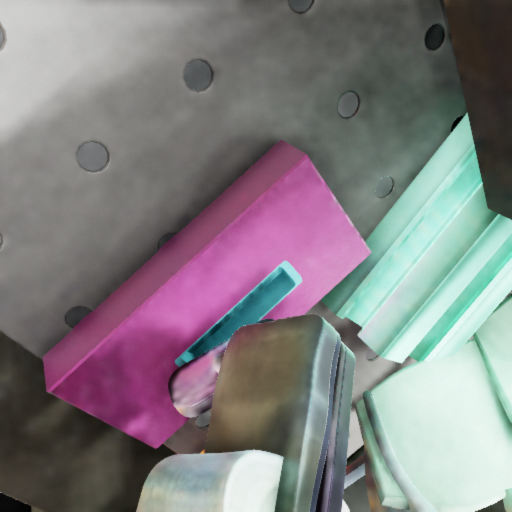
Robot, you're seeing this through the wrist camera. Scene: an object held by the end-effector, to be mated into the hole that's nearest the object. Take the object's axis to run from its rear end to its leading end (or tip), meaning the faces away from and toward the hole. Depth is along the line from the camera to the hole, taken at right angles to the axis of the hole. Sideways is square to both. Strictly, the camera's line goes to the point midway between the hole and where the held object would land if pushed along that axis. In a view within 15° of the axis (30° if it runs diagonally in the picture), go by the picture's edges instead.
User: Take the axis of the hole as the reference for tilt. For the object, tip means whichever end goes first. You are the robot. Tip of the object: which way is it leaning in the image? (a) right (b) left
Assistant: a
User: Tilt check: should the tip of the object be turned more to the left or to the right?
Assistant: left
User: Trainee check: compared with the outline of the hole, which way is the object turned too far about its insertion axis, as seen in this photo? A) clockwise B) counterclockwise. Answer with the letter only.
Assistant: A
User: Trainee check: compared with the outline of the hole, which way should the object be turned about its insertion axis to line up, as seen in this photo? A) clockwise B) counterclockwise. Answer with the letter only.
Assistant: B
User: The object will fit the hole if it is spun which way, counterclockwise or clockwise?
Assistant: counterclockwise
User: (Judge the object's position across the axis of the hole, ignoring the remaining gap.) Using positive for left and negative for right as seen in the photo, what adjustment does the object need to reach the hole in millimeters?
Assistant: -6.6 mm
